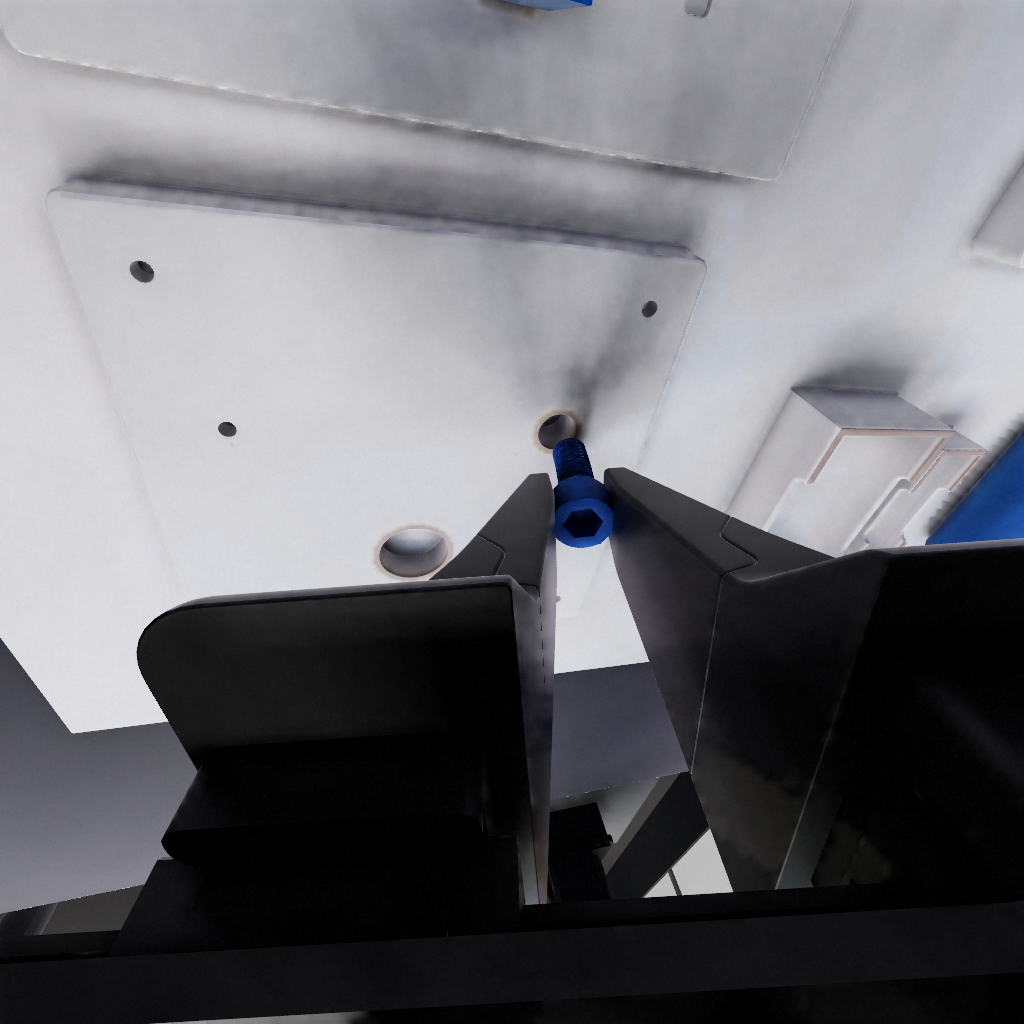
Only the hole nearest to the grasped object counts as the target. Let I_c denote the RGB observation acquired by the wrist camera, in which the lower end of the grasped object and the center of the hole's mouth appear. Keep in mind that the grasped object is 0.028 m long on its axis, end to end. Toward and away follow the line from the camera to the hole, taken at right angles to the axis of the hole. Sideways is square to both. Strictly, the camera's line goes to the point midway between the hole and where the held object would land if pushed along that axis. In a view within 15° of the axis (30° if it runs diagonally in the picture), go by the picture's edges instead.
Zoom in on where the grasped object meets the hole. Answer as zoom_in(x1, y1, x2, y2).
zoom_in(490, 380, 690, 580)
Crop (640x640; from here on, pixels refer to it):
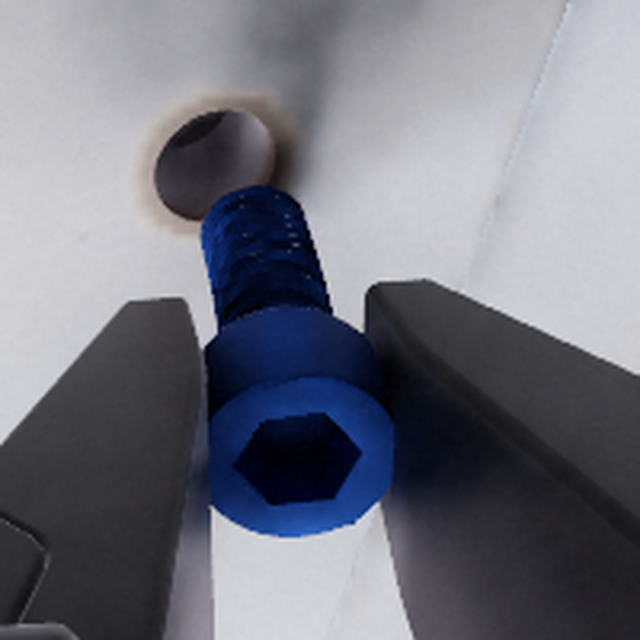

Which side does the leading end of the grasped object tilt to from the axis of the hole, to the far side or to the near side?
Far side

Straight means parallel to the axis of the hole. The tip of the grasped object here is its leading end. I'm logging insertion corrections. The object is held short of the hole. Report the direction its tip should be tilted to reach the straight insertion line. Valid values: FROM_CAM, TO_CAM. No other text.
TO_CAM

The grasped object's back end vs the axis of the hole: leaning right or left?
Left

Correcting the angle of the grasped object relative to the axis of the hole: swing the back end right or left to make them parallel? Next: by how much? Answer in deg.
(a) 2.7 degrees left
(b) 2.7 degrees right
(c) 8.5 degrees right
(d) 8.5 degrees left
c

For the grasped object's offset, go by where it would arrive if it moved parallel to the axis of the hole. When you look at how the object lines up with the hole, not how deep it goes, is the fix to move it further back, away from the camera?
No

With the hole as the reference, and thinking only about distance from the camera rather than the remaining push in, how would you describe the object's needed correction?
Closer to the camera

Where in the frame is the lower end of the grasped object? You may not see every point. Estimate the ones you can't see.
[253, 229]

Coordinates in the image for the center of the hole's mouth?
[214, 168]

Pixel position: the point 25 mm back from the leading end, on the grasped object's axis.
[292, 429]

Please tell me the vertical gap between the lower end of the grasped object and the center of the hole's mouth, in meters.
0.0022 m

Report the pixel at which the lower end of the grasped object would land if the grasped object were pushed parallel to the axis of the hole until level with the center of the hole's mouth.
[244, 213]
